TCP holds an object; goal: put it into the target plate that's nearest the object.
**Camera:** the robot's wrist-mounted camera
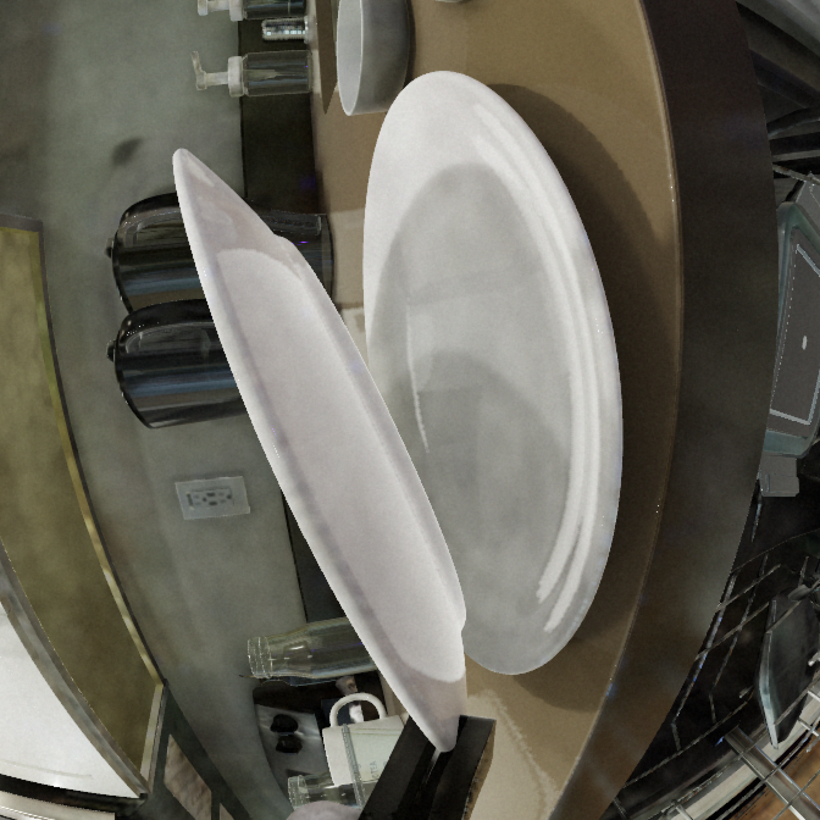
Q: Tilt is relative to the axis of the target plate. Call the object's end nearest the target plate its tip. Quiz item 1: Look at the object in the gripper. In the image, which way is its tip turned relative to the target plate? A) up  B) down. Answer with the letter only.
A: A
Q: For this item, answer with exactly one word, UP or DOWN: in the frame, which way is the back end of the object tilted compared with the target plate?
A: DOWN
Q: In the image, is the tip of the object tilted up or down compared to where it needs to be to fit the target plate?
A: up
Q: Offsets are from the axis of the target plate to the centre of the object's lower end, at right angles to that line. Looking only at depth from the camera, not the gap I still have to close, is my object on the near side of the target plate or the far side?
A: It's on the near side.
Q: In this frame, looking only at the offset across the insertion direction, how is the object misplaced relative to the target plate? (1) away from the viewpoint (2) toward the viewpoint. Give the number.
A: 2
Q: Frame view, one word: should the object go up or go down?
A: up
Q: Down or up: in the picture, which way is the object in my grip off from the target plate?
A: down
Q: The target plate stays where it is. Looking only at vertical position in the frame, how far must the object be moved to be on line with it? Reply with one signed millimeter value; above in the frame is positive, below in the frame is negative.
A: +16 mm
